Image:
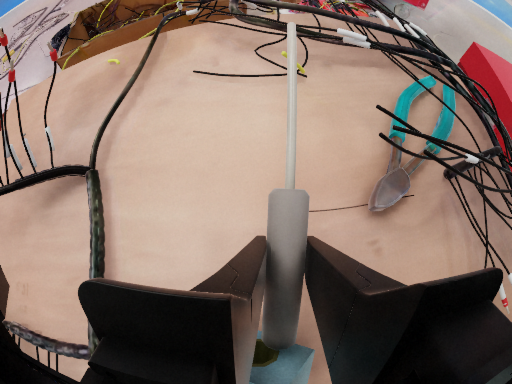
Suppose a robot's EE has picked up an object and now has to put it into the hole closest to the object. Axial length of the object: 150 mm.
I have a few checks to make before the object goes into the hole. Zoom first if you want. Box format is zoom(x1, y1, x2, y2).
zoom(180, 180, 360, 360)
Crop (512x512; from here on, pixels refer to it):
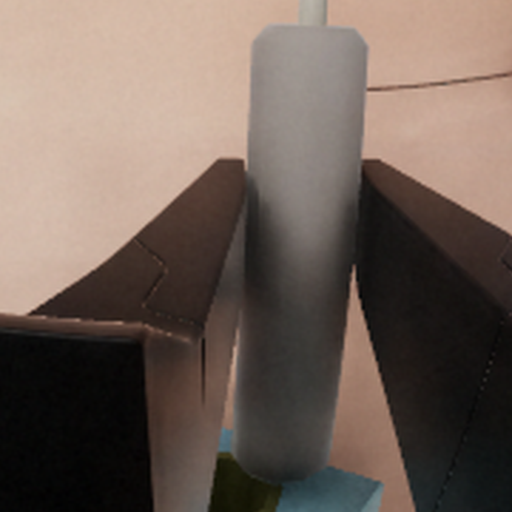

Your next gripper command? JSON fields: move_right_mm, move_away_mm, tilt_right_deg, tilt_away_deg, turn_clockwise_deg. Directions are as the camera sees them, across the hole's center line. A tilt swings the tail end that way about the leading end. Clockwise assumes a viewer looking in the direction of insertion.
{"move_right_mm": -10.3, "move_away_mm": -8.2, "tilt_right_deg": 1, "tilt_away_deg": 1, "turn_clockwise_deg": 0}

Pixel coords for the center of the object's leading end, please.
(280, 462)

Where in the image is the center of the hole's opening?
(214, 488)

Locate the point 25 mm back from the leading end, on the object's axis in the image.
(292, 338)

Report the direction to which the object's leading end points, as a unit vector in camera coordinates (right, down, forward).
[-0.04, 1.00, 0.05]

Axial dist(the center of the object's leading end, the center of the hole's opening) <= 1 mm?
yes

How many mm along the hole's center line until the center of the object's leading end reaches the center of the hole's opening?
0.4 mm

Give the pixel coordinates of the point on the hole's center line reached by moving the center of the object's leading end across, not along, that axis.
(214, 486)

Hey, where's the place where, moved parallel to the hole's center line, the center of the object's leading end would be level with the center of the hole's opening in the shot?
(280, 464)
